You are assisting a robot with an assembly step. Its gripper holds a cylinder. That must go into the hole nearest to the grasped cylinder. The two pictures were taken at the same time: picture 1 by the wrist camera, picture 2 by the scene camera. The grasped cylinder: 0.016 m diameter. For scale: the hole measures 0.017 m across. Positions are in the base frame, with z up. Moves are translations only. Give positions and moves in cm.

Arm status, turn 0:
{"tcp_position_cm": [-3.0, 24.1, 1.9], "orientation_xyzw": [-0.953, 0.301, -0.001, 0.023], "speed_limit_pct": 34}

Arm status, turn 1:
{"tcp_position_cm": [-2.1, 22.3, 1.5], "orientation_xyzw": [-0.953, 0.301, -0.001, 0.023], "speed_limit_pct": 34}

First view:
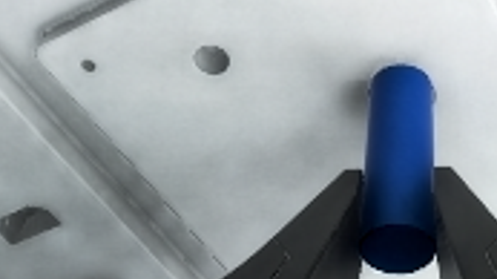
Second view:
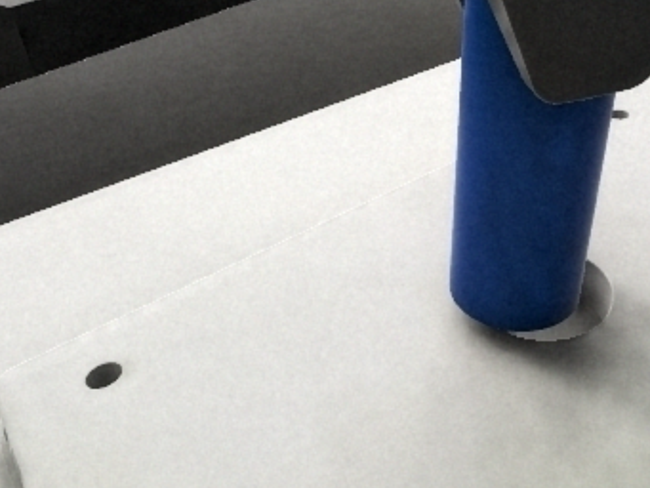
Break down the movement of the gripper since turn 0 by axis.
[0.9, -1.8, -0.4]
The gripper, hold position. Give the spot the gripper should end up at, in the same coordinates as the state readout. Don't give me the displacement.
[-2.1, 22.3, 1.5]
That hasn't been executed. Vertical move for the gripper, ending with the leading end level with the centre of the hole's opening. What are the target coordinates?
[-2.1, 22.3, 1.4]
